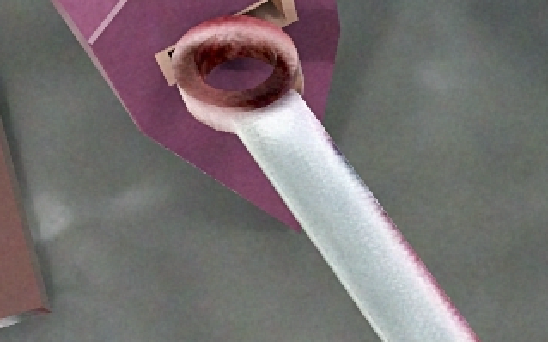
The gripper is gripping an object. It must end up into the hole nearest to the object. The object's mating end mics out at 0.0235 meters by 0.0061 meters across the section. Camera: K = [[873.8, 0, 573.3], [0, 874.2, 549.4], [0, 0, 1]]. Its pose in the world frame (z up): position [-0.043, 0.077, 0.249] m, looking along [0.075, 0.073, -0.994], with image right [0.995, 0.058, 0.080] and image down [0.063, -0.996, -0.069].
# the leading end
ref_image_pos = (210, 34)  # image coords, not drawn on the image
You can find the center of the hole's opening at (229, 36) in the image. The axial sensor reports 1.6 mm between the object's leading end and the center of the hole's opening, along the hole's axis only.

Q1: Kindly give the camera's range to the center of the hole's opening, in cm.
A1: 21.8 cm

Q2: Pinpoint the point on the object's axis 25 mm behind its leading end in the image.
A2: (272, 119)

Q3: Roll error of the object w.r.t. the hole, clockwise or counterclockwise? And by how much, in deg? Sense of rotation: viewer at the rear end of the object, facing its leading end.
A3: 5 deg clockwise

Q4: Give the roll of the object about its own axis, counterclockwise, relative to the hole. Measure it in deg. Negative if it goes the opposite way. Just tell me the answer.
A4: -5

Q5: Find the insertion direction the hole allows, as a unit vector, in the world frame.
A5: [-0.62, 0.79, 0.00]

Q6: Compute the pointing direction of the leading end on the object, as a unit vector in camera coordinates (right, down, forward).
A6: [-0.57, -0.79, 0.24]

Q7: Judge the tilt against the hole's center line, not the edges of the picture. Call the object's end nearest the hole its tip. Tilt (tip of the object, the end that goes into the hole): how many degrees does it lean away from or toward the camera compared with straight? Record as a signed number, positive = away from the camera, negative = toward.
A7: 13°

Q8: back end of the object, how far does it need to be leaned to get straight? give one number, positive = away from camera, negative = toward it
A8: +13°

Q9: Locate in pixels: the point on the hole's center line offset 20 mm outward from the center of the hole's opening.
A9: (284, 117)

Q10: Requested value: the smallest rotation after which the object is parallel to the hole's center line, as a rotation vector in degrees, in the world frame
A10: [10, 8, 0]

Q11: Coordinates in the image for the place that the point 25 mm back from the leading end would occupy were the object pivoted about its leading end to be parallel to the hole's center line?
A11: (282, 138)

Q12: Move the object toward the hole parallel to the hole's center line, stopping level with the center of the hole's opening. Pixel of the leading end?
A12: (206, 28)

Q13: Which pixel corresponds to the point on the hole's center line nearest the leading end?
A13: (233, 43)

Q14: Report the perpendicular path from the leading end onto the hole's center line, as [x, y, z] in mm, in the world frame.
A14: [2.7, 2.1, -5.2]

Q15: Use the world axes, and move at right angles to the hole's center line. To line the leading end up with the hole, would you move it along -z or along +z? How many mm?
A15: 5.2 mm -z

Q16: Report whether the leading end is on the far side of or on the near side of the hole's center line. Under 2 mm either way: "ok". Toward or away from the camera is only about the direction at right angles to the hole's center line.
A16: Near side
